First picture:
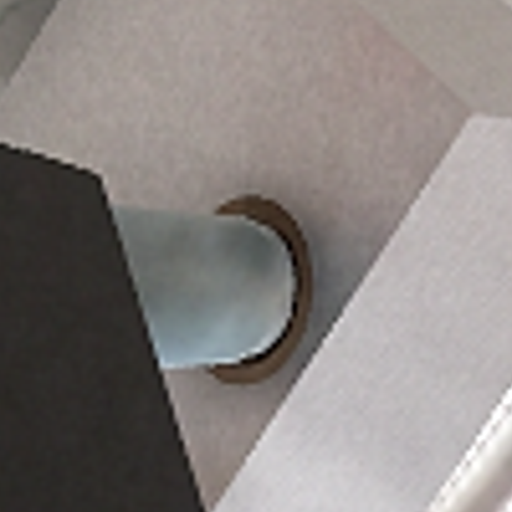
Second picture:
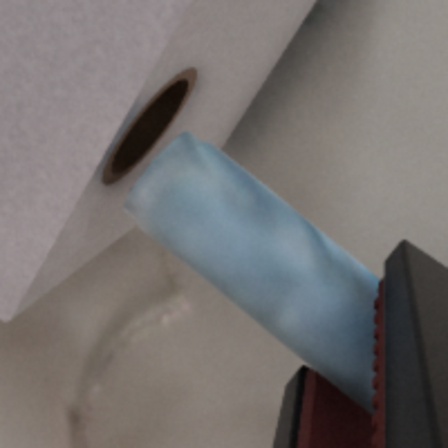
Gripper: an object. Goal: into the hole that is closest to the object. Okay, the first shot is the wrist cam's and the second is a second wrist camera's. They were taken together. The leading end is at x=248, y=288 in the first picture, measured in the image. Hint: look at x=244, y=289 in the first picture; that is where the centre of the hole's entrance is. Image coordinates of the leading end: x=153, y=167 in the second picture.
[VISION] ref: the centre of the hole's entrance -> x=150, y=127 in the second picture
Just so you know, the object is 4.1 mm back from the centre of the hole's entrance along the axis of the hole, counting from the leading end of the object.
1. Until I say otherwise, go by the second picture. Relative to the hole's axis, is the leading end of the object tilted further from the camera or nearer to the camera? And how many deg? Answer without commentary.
0 degrees
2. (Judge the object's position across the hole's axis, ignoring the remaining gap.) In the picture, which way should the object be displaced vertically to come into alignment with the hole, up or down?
Up
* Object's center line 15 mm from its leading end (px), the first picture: x=154, y=286
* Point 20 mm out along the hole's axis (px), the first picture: x=119, y=289
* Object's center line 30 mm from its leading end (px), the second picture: x=321, y=302
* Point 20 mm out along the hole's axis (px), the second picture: x=261, y=215
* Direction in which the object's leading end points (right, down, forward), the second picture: [-0.78, -0.63, -0.01]
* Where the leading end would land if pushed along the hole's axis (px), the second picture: x=130, y=149
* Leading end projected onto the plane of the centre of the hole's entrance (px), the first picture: x=272, y=288
